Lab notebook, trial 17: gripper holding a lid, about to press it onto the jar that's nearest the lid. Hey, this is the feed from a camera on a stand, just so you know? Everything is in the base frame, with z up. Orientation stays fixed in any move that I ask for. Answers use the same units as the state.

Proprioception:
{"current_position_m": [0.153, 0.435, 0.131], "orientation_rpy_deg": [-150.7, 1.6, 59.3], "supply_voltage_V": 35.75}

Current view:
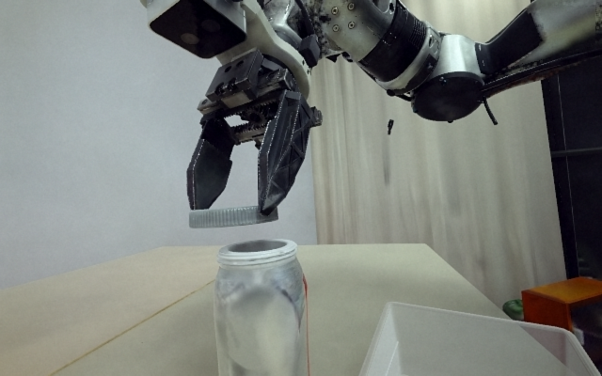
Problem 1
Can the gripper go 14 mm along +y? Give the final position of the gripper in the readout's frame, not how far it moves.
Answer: [0.153, 0.449, 0.131]
